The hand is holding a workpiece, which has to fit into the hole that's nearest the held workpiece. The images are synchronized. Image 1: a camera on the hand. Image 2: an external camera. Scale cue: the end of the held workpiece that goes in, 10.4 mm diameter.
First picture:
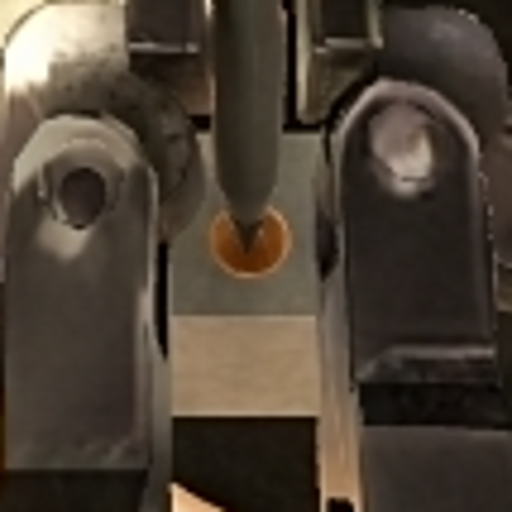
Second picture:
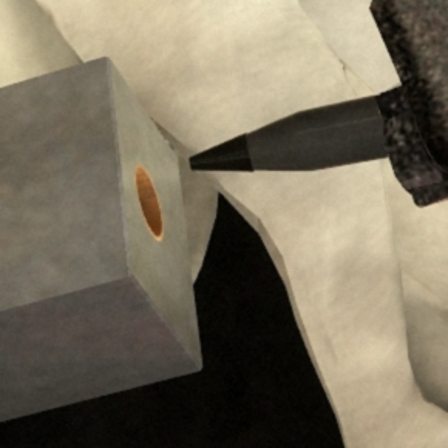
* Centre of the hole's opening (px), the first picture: (249, 238)
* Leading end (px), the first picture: (247, 248)
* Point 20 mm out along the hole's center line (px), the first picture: (249, 174)
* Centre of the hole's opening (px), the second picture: (149, 202)
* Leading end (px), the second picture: (190, 163)
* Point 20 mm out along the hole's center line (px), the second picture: (263, 170)
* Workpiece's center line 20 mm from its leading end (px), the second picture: (311, 140)
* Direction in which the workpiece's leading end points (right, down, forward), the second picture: [-0.96, 0.19, 0.20]
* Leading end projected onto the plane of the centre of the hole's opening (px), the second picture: (134, 179)
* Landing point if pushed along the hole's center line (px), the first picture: (247, 277)
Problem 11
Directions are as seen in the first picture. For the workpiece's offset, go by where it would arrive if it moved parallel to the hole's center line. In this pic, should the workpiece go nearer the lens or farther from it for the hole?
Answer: Farther
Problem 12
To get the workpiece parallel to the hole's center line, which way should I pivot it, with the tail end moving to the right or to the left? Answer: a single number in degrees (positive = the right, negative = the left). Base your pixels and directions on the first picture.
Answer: 0.2
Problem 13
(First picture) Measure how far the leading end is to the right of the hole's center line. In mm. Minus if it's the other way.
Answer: -0.3
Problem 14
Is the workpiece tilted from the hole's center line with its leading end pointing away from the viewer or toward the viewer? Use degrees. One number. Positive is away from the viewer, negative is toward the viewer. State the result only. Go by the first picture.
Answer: -8.1
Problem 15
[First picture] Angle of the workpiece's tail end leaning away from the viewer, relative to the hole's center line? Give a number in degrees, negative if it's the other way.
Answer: 8.1
